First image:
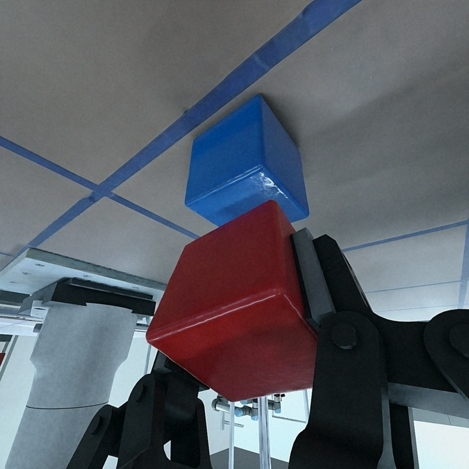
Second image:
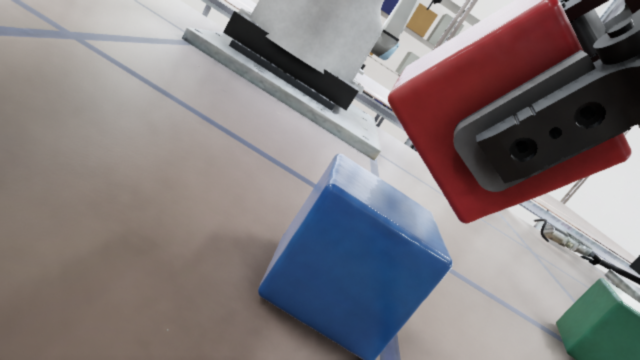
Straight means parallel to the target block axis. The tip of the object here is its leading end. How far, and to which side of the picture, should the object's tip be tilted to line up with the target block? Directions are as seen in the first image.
3° to the left
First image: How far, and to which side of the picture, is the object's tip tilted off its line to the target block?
3° to the right
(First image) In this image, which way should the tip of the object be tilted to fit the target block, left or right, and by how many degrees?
Left, 3 degrees
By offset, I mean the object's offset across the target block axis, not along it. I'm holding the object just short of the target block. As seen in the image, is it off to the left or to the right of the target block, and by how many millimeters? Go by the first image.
To the right, 2.4 mm
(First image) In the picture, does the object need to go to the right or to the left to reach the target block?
It needs to go to the left.
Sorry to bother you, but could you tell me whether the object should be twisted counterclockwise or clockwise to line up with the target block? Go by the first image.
Counterclockwise
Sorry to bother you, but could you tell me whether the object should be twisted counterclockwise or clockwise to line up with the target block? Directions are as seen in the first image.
Counterclockwise
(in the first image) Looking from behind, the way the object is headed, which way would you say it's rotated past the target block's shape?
Clockwise.
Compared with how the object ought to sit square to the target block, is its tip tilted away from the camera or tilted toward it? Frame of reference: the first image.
Away from the camera
